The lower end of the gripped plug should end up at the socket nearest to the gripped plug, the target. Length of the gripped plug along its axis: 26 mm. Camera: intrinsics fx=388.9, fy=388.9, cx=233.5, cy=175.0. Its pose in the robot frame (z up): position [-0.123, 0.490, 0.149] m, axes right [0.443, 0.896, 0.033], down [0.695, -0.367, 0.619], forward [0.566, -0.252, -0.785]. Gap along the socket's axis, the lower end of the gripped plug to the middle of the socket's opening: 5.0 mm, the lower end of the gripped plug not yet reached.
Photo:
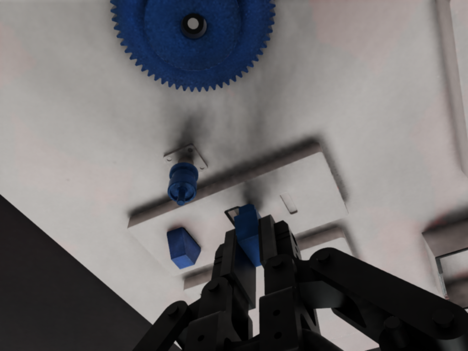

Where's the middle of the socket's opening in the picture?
(242, 219)

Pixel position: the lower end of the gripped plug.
(251, 215)

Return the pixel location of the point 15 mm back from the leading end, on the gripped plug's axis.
(254, 235)

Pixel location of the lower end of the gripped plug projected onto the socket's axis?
(242, 226)

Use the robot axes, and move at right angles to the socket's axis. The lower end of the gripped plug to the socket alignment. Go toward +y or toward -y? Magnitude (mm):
7.9 mm -y

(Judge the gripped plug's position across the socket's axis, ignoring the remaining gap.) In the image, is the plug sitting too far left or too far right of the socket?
Right

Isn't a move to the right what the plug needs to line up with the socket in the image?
No

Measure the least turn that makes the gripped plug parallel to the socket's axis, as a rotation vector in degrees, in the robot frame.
[3, 1, 0]

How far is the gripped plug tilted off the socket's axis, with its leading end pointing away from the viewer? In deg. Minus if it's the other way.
2

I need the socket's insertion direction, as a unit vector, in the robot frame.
[0.00, 0.00, -1.00]

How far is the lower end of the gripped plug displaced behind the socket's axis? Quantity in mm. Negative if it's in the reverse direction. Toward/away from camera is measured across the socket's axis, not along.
-7.8

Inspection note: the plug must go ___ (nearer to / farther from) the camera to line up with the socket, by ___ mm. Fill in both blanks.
Farther from, 7.8 mm
